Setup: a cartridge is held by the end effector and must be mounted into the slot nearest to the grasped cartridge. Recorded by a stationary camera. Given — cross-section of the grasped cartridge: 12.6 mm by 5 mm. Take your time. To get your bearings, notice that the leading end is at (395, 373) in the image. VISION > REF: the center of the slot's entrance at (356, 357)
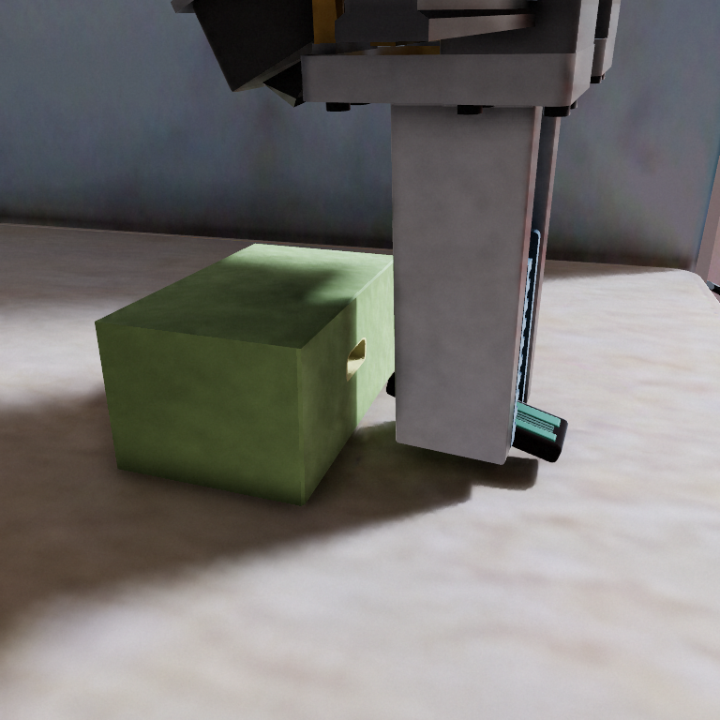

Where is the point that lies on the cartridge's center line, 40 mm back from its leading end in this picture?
(563, 442)
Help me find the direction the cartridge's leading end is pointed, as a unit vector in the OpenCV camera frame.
[-0.90, -0.37, 0.23]
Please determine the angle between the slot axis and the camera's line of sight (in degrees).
74 degrees
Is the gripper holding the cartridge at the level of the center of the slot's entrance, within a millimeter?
no
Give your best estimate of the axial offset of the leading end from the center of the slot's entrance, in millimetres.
9 mm
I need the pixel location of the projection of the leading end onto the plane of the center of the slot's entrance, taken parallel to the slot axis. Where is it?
(356, 368)
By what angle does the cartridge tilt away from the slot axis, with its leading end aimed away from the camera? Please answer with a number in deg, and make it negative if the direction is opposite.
-2
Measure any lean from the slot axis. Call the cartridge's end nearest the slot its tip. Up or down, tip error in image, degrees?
Up 14°
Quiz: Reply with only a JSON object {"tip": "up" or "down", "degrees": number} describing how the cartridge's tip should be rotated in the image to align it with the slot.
{"tip": "down", "degrees": 14}
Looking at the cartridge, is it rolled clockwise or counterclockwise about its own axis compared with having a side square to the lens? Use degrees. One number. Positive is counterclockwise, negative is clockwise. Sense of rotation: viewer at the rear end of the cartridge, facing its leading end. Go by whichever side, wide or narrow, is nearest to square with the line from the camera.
34
